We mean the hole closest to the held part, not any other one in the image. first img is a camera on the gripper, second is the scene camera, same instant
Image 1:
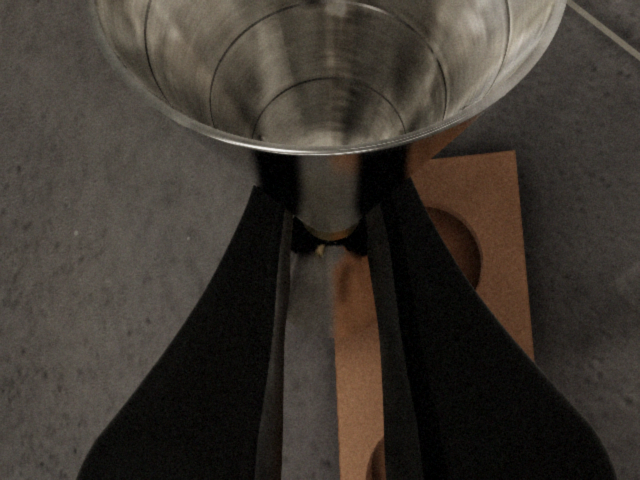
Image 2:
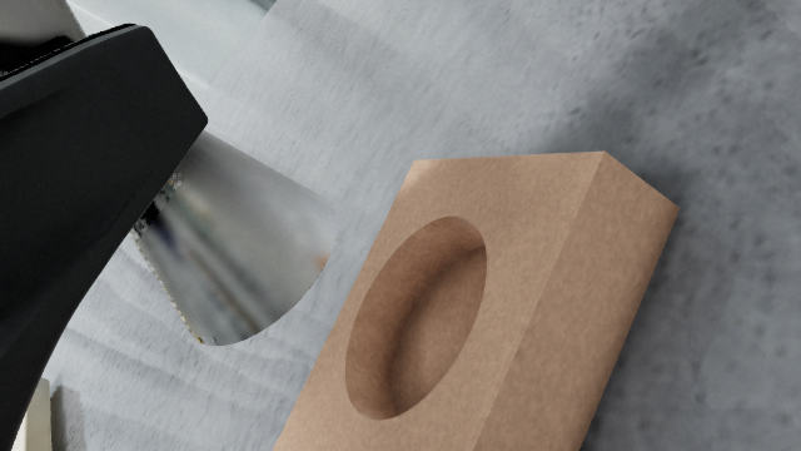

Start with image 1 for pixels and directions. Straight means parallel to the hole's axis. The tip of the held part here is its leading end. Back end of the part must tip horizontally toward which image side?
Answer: Left
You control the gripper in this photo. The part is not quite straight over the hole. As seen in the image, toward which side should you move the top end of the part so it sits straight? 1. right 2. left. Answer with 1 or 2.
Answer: 2
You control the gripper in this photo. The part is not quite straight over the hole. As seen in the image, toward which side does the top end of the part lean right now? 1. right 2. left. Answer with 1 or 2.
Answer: 1
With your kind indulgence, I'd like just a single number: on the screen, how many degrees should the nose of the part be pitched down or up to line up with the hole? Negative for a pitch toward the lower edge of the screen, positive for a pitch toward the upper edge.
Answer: +14°
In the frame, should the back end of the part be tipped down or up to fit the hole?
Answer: down
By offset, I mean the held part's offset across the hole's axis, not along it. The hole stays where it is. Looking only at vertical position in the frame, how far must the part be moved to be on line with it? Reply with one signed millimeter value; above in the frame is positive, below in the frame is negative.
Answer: +5.0 mm
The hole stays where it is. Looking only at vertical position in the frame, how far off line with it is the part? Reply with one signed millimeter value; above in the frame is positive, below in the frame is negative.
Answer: -5.0 mm
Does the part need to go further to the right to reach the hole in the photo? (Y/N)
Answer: Y
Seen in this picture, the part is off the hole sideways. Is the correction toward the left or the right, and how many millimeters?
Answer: Toward the right, 25.4 mm
